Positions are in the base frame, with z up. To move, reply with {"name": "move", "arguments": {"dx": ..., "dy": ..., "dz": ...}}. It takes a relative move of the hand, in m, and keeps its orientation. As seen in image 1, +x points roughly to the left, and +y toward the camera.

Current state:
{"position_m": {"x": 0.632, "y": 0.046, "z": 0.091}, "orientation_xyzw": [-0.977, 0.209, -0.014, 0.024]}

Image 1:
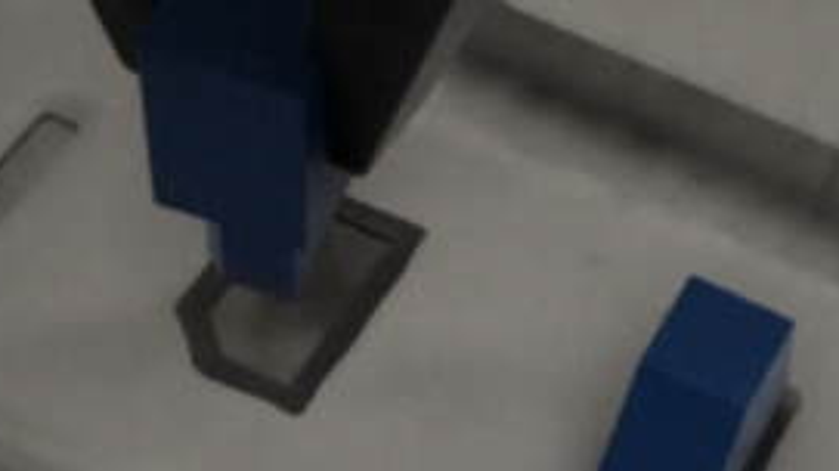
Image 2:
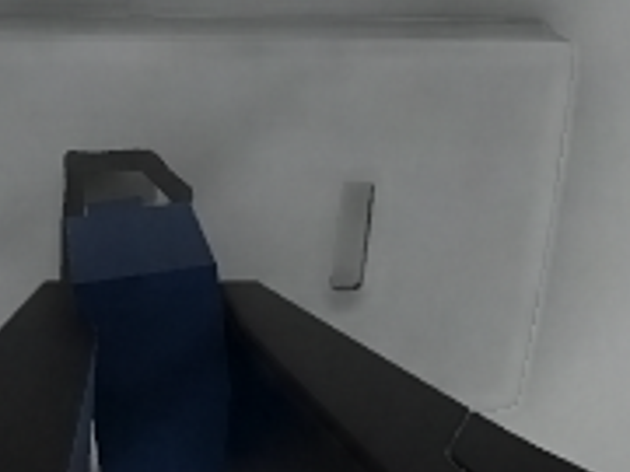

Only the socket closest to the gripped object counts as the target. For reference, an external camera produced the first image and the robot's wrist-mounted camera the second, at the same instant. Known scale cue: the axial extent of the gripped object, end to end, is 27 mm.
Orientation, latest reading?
[-0.977, 0.209, -0.014, 0.024]
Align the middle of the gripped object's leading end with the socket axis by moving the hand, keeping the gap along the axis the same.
{"name": "move", "arguments": {"dx": 0.000, "dy": -0.003, "dz": 0.000}}
